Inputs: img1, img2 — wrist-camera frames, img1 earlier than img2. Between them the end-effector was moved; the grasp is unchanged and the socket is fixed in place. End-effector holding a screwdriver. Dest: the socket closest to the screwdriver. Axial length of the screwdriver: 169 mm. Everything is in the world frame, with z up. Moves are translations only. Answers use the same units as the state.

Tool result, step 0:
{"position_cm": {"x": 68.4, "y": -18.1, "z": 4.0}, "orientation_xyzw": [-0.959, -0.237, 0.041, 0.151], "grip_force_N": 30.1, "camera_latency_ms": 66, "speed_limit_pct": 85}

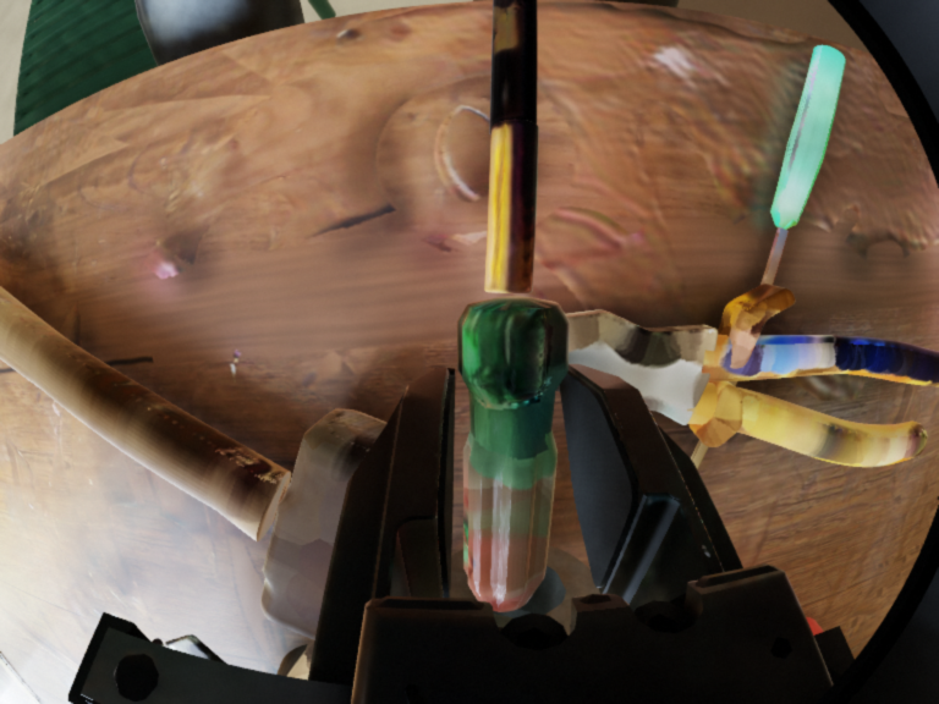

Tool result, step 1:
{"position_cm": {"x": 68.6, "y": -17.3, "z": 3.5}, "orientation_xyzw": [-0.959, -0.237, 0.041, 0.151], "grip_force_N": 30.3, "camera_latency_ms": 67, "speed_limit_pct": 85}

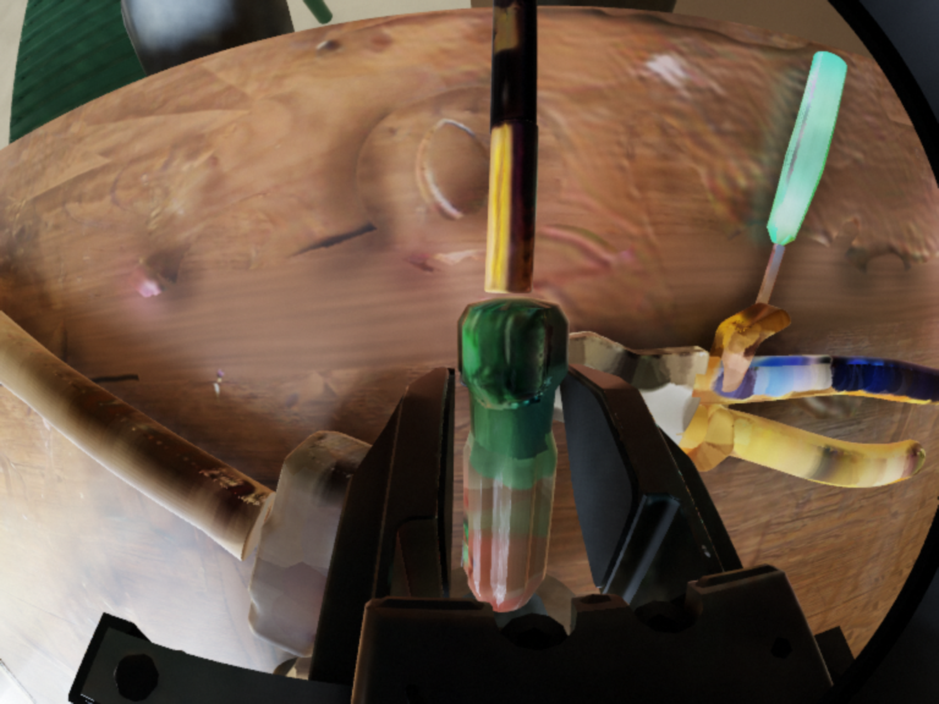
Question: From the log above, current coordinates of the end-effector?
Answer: {"x": 68.6, "y": -17.3, "z": 3.5}
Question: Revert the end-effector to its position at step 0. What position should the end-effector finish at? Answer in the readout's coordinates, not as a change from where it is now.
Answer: {"x": 68.4, "y": -18.1, "z": 4.0}
